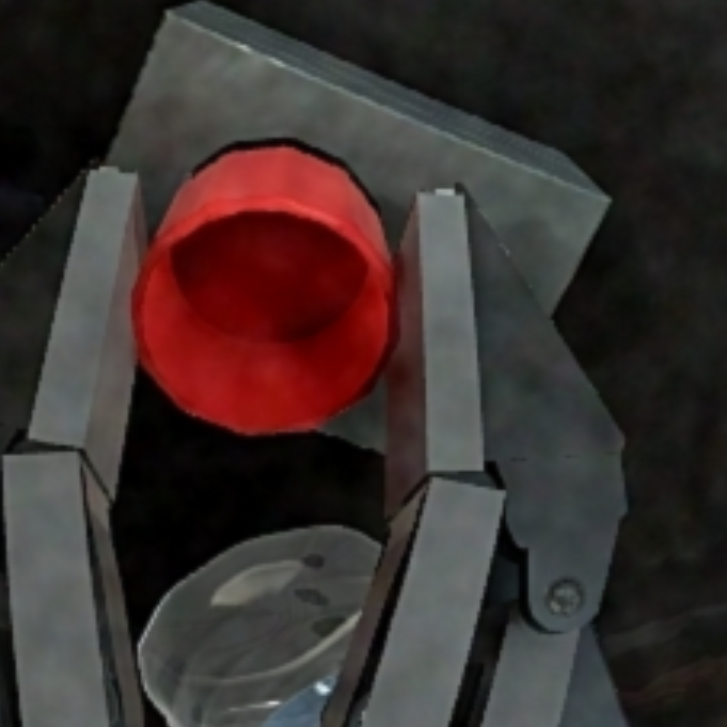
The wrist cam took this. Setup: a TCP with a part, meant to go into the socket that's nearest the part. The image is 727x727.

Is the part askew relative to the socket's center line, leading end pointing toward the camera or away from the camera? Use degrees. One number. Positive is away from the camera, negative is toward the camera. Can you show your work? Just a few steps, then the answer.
Leading end at [271, 250]
20 mm back along its center line: [267, 298]
If it were straight, that would be at [257, 299]
The difference has a component of 3.7 px toward the camera
At about 6.41 px/mm, that's 3.7 / 6.41 = 0.6 mm
Its tail end leans asin(0.6 / 20) = 2° that way, so its leading end points away from the camera
=> 2

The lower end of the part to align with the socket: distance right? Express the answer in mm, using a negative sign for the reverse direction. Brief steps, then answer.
Leading end at [271, 250], socket at [272, 244]
Gap along the axis ≈ 3.1 mm
Pushed straight in, it lands at [273, 244]
Its miss has a component of 0.3 px right
Scale that way ≈ 6.06 px/mm
Offset = 0.3 / 6.06 = 0.0 mm
=> 0.0

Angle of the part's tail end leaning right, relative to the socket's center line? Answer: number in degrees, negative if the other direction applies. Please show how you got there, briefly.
Leading end at [271, 250]
20 mm back along its center line: [267, 298]
If it were straight, that would be at [257, 299]
The difference has a component of 9.7 px right
At about 7.22 px/mm, that's 9.7 / 7.22 = 1.3 mm
Its tail end leans asin(1.3 / 20) = 4° that way, so its leading end points left
=> 4
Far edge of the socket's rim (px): [245, 338]
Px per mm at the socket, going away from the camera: 5.6
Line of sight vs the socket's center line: 21°
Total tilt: 4°
